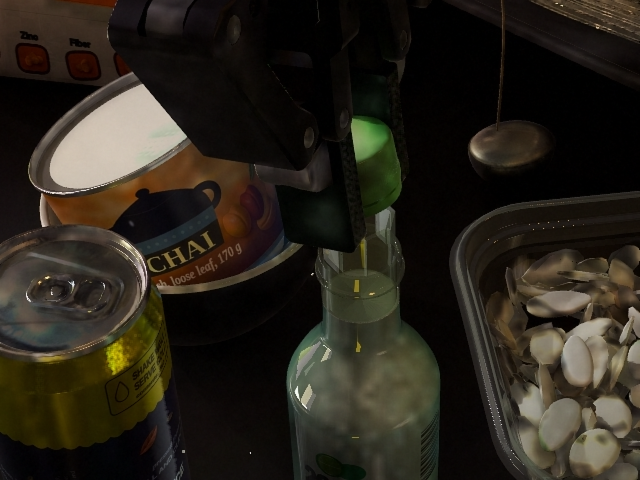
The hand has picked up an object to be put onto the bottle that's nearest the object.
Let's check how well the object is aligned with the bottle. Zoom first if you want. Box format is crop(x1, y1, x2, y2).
crop(270, 110, 430, 270)
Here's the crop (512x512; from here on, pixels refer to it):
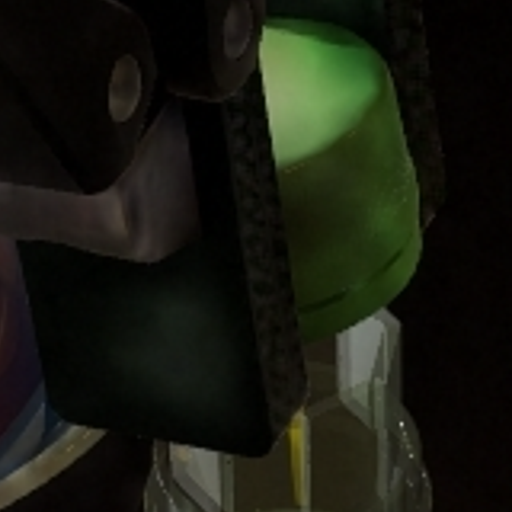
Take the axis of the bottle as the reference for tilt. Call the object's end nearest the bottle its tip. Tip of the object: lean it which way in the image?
Left
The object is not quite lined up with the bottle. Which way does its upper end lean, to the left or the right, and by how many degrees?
To the left, 8.9°
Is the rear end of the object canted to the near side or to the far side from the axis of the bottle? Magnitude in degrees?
Far side, 4.6 deg
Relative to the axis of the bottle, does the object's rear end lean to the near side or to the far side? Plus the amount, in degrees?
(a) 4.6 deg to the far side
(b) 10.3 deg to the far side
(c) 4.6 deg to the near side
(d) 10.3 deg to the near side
a
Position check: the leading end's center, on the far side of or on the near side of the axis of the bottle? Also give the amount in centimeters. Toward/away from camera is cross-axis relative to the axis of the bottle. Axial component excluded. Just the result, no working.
Far side, 0.05 cm
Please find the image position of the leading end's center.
x=278, y=263
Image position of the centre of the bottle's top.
x=283, y=341
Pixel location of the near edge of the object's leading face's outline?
x=279, y=351
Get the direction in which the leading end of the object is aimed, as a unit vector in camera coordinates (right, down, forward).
[0.19, 0.78, 0.60]
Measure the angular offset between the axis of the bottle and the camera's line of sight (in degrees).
48.6 deg
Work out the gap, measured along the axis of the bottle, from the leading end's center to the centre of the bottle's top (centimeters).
0.85 cm
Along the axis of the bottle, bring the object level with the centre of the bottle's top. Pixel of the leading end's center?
x=280, y=337
